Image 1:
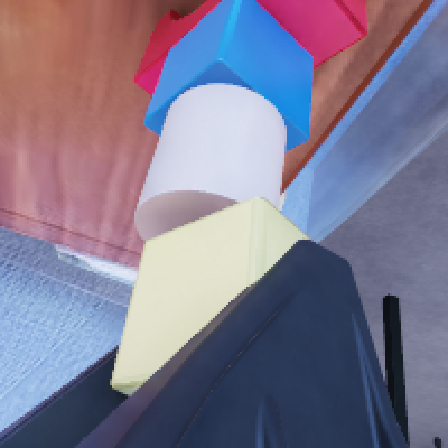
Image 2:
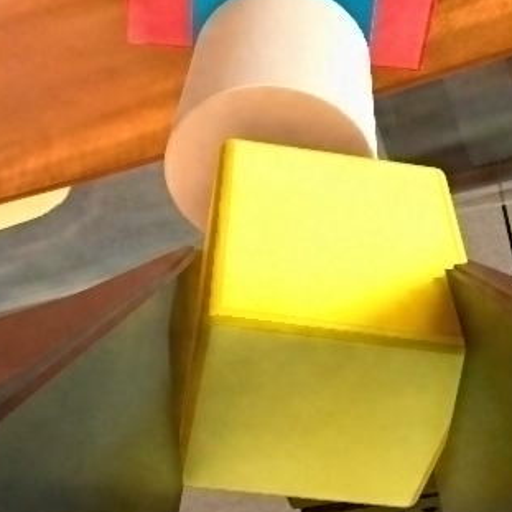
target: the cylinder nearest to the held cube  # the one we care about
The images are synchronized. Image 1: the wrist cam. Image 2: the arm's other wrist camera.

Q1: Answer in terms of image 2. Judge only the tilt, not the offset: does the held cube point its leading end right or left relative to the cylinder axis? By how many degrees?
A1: 2° left
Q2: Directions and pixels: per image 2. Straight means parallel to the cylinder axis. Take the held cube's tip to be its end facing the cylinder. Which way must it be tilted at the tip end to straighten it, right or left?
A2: right
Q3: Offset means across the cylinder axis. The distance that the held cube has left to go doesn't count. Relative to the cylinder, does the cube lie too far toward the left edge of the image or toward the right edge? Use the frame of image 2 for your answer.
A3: It lies too far toward the right edge.
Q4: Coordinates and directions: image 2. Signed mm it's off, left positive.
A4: -6 mm
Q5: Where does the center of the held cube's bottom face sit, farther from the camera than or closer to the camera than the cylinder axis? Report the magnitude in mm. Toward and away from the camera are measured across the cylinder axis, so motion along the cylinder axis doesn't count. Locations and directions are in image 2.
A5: 7 mm farther
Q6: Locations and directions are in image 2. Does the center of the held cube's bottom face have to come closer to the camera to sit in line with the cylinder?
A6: yes
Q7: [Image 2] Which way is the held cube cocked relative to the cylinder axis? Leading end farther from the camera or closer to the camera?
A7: closer
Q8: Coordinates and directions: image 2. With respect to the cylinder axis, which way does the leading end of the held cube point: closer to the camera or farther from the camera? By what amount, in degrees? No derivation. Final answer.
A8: 2° closer
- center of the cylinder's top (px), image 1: (203, 235)
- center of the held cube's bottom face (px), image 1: (248, 257)
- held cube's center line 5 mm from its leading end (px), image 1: (246, 280)
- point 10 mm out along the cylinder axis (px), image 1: (193, 279)
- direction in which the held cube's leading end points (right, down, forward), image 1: [0.13, -0.79, 0.60]
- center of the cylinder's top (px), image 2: (270, 177)
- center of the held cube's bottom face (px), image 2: (312, 238)
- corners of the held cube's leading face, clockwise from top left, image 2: (220, 132), (448, 164), (389, 324), (194, 301)
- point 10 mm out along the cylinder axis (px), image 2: (265, 228)
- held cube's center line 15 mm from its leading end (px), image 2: (314, 326)
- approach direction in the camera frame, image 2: [0.03, -0.56, 0.82]
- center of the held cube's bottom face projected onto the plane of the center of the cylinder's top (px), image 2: (313, 221)
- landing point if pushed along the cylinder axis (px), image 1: (250, 243)
